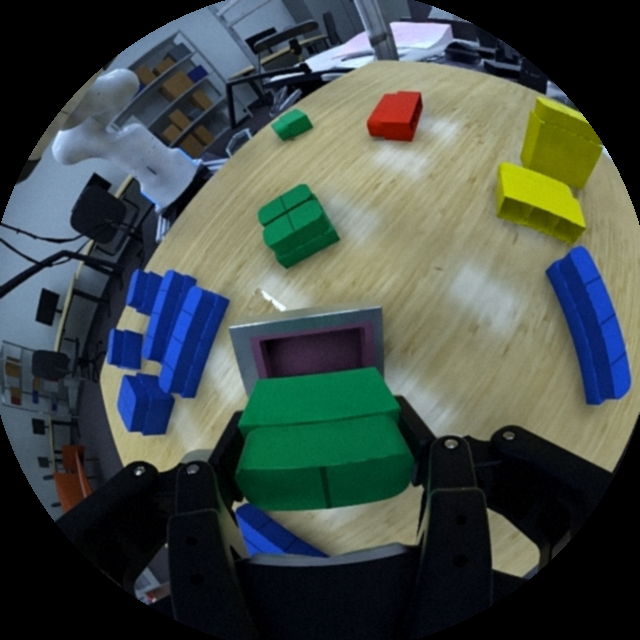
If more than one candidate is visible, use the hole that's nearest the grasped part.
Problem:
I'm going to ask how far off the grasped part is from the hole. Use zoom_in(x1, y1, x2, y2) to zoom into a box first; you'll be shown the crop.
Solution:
zoom_in(190, 270, 430, 510)
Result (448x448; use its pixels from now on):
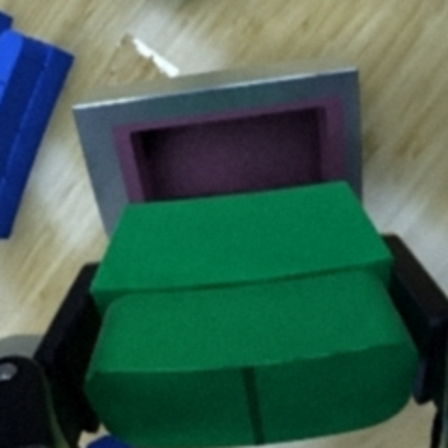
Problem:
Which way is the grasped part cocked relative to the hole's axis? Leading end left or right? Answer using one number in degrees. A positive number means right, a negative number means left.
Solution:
0
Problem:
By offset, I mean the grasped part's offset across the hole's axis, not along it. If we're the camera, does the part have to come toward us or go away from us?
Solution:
toward us
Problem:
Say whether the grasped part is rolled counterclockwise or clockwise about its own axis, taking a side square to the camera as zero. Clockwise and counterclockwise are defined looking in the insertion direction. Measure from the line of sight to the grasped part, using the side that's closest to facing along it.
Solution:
Counterclockwise
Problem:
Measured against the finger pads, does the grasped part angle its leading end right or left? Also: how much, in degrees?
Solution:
0°
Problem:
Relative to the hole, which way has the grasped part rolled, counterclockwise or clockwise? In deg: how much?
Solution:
1° clockwise
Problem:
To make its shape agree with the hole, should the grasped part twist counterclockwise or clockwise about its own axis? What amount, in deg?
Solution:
1° counterclockwise
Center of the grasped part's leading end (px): (241, 241)
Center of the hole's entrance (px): (233, 165)
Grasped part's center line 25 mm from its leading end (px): (245, 297)
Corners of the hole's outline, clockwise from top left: (128, 132), (325, 105), (331, 193), (148, 217)
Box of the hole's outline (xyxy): [128, 105, 331, 217]
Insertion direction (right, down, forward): [-0.05, -0.25, 0.97]
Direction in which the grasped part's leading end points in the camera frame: [-0.04, -0.23, 0.97]
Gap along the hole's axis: 24.7 mm
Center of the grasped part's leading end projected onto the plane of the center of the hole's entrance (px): (237, 201)
